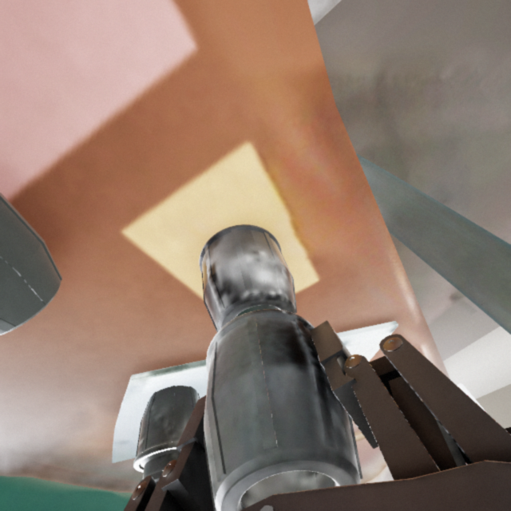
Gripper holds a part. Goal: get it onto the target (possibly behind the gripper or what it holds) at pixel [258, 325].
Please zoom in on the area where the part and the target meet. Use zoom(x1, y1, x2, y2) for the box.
zoom(150, 201, 460, 511)
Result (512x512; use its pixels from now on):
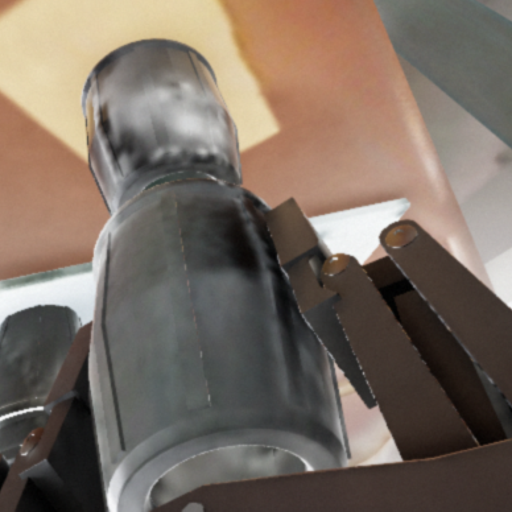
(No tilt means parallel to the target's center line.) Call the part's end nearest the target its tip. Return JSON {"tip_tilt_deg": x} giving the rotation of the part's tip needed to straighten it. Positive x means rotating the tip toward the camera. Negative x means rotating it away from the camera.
{"tip_tilt_deg": 18}
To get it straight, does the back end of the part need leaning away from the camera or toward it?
Away from the camera
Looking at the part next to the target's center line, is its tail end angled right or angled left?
left
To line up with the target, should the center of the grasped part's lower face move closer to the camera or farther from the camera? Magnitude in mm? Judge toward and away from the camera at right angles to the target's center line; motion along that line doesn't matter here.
closer, 4.2 mm
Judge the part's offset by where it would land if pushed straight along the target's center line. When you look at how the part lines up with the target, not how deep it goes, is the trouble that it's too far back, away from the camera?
Yes
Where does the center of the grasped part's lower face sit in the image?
(191, 260)
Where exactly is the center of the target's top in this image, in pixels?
(178, 204)
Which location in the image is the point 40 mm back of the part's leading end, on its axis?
(223, 452)
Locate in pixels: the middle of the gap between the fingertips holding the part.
(202, 306)
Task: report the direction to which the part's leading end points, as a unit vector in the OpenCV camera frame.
[-0.08, -0.35, 0.93]
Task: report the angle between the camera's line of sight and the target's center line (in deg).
54°
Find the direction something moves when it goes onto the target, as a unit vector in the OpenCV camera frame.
[-0.20, -0.60, 0.78]
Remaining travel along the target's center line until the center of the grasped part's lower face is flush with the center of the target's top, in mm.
13.5 mm
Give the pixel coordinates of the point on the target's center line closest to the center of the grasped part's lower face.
(191, 251)
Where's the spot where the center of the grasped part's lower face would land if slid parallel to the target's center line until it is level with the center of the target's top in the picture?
(179, 214)
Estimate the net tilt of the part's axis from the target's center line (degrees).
18°
